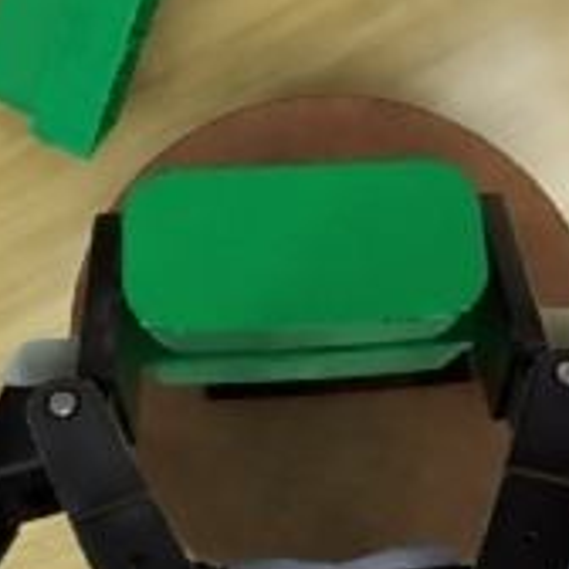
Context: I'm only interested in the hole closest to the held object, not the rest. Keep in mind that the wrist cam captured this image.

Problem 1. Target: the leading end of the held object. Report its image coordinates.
[297, 312]

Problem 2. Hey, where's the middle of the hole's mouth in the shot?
[340, 323]

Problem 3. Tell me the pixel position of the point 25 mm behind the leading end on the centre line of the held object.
[300, 288]

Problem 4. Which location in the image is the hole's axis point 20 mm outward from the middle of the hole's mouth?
[344, 296]

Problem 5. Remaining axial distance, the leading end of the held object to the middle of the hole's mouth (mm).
Unclear at this size: probably 0 to 12 mm. A closer look would help.

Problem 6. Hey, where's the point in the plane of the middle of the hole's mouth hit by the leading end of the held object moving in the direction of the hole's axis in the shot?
[297, 319]

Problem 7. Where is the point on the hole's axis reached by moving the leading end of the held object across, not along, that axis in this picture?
[341, 316]

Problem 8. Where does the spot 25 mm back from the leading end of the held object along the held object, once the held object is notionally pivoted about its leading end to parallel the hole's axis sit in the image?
[298, 275]

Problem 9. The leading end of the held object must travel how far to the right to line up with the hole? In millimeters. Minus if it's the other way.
9.8

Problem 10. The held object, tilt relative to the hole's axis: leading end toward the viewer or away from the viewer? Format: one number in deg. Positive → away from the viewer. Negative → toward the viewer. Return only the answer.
6

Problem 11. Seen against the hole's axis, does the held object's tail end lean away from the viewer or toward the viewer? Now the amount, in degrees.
6° toward
